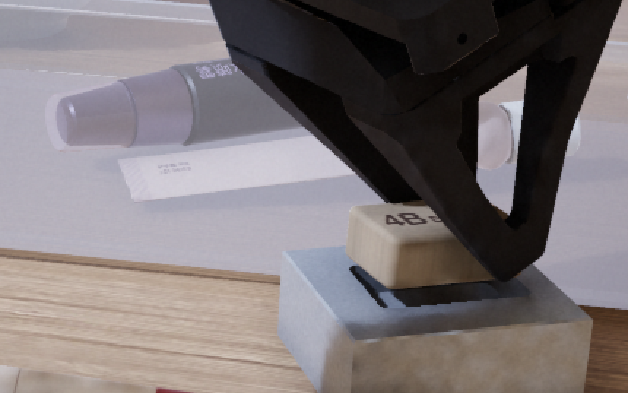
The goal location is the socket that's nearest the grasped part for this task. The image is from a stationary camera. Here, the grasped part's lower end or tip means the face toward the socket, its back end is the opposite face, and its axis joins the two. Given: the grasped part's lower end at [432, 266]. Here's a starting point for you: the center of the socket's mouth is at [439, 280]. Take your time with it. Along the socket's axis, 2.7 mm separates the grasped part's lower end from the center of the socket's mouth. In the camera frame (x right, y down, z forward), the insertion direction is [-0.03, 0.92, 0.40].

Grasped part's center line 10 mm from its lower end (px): [437, 229]
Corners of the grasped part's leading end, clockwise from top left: [341, 255], [474, 242], [524, 278], [387, 292]
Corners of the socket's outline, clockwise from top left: [346, 266], [490, 253], [534, 295], [383, 309]
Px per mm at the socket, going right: 4.0
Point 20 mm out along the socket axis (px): [445, 206]
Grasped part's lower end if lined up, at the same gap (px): [439, 270]
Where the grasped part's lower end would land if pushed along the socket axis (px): [431, 276]

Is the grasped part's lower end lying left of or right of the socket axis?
Left

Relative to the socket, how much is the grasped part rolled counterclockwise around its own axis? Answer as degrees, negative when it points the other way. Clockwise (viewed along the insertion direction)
+6.4

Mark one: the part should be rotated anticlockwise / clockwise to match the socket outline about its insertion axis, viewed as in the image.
clockwise

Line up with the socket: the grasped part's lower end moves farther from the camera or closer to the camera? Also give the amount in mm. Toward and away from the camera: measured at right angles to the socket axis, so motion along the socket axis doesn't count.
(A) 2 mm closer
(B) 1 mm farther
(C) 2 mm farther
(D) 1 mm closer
A

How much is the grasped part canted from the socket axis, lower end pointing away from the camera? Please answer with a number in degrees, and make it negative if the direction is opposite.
-2.6

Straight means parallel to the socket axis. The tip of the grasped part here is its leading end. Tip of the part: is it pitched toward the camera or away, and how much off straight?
Toward, 2.6°

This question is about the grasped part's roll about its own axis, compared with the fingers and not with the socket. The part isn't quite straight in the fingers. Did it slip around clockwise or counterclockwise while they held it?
It slipped around clockwise, 9.7 degrees.

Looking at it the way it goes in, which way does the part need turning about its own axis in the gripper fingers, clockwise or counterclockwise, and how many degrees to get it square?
9.7° counterclockwise
